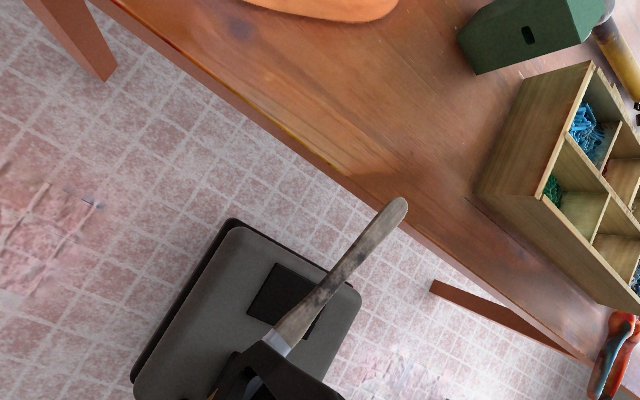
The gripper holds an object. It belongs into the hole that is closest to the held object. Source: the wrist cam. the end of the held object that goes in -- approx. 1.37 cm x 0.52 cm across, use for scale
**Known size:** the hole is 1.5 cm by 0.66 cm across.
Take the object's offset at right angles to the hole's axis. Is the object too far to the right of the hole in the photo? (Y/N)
Y

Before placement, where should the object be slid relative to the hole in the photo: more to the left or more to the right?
It should be slid more to the left.

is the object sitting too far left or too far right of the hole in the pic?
too far right

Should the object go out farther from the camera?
Yes

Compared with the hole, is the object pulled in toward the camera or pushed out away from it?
Pulled in

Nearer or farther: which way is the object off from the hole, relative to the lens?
Nearer

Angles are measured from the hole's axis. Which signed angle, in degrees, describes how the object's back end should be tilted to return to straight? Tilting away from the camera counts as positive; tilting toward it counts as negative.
+14°

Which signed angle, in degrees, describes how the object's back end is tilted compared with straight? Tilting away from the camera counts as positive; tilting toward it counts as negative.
-14°

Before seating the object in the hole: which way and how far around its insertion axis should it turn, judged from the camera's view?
clockwise 6°

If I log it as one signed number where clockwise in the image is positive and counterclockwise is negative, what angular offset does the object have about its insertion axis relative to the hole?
-6°

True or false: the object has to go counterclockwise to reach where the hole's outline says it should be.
False.
